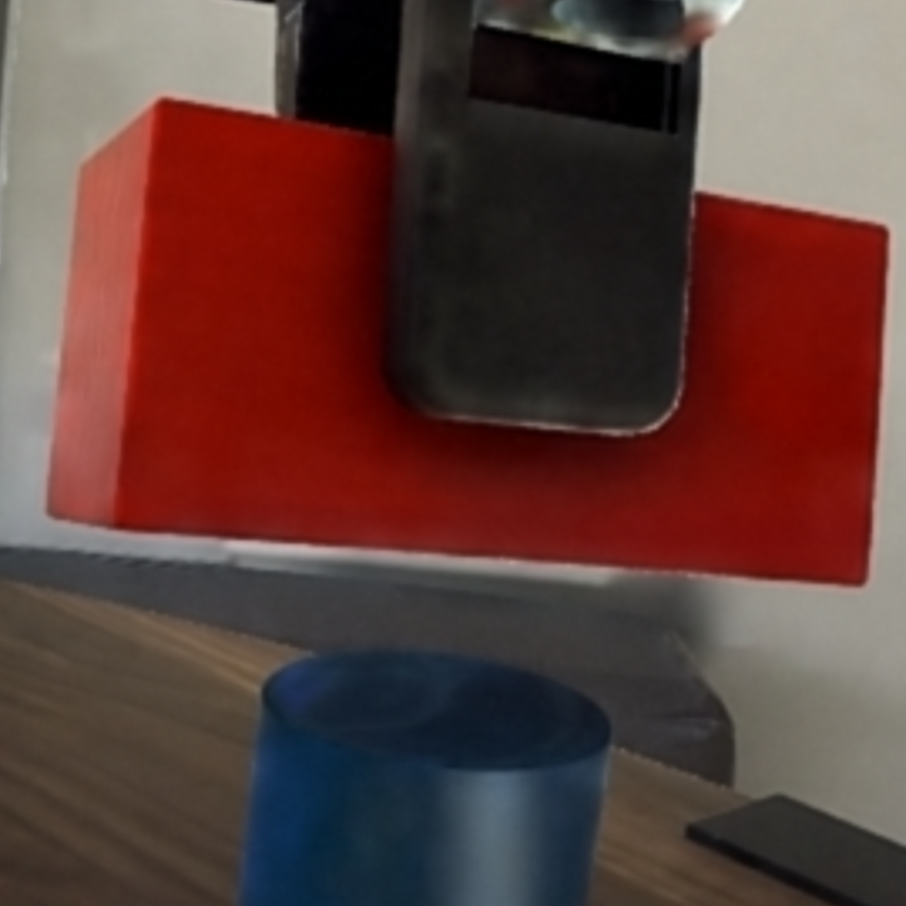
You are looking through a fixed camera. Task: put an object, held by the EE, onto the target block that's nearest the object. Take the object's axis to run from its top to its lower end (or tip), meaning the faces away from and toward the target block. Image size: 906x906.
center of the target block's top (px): (439, 702)
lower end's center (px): (452, 552)
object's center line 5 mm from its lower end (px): (457, 490)
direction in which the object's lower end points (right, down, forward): [-0.08, 0.99, -0.07]
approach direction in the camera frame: [-0.12, 0.98, 0.16]
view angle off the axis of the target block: 71°
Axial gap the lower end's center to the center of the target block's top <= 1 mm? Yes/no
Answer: no
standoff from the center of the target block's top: 13.8 mm
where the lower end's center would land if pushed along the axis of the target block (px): (431, 717)
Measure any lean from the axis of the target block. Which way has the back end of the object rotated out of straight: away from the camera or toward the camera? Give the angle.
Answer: Away from the camera, 13°
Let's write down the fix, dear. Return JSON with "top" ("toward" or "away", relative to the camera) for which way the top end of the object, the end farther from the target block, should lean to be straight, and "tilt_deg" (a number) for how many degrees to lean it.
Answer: {"top": "toward", "tilt_deg": 13}
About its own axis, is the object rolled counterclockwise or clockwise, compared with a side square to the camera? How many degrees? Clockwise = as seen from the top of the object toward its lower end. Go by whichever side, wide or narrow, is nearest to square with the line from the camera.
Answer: counterclockwise, 22°
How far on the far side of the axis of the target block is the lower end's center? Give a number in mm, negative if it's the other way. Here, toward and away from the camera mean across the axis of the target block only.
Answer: -3.8
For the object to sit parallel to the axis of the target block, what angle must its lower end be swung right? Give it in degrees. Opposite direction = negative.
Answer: -2
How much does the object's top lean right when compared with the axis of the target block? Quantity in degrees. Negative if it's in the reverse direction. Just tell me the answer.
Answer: -2
